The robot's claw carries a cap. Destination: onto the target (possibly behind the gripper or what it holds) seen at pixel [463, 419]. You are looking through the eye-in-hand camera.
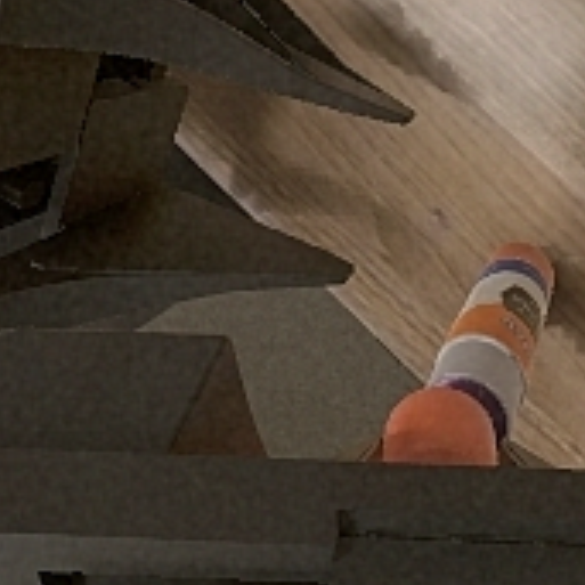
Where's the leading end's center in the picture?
(439, 439)
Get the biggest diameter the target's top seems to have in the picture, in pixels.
100 px
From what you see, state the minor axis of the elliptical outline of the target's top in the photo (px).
81 px
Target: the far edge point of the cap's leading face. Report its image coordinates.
(421, 488)
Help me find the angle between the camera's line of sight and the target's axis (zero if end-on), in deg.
36°
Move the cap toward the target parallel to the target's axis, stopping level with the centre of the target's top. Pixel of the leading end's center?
(448, 417)
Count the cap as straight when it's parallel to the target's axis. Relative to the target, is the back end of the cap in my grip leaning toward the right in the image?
Yes
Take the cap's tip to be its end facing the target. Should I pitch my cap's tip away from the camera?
No.
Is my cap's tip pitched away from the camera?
Yes.
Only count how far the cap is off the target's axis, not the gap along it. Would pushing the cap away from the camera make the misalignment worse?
Yes
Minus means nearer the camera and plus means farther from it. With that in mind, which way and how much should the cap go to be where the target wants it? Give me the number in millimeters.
-1.6 mm
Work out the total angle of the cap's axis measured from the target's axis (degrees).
16°
